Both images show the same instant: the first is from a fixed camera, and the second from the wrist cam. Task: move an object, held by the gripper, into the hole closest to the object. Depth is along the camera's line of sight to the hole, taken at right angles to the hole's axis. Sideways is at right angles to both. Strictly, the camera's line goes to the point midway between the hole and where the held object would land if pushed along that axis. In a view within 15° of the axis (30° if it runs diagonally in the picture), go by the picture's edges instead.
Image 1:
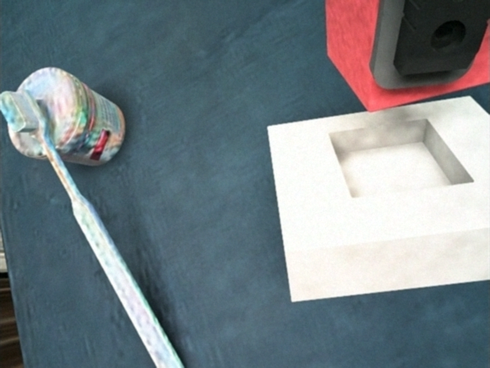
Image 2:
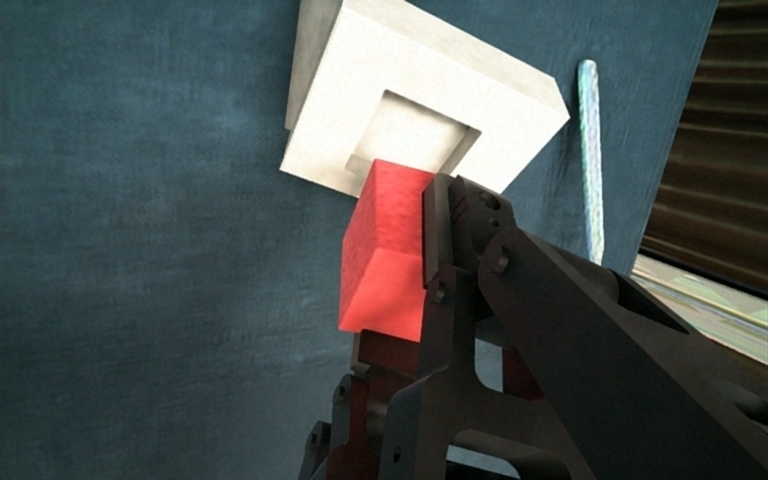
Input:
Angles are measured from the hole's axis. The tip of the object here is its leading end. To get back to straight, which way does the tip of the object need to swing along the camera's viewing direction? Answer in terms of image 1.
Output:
Toward the camera
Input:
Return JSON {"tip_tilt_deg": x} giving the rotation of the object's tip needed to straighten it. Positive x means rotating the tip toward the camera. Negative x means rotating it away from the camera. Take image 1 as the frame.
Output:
{"tip_tilt_deg": 4}
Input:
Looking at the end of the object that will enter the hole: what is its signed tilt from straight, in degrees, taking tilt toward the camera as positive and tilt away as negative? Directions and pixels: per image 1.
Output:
-4°
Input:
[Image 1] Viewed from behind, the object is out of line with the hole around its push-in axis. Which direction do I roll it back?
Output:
Clockwise
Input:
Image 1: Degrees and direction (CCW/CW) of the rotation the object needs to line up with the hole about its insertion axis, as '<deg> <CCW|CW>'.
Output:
7 CW
